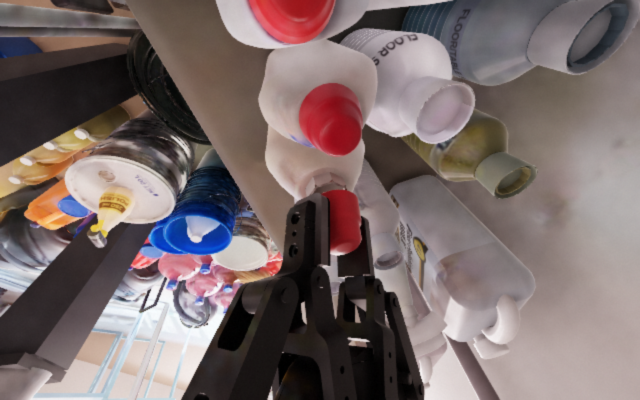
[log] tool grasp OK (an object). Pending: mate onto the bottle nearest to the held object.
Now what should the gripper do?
Swing the object's tail end 2 deg left and 10 deg toward the camera, pivoting on its leading end. Then slide it straight on.

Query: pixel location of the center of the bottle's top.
(328, 199)

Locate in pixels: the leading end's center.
(331, 208)

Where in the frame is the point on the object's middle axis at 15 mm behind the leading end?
(337, 227)

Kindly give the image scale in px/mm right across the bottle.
1.5

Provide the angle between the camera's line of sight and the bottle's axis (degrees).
41

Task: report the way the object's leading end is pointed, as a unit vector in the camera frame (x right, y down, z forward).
[-0.23, -0.74, 0.63]

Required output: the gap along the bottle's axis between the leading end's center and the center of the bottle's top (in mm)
9.1

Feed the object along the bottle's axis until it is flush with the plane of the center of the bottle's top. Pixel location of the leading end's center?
(328, 199)

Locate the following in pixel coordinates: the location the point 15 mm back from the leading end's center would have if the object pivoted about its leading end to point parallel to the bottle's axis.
(336, 225)
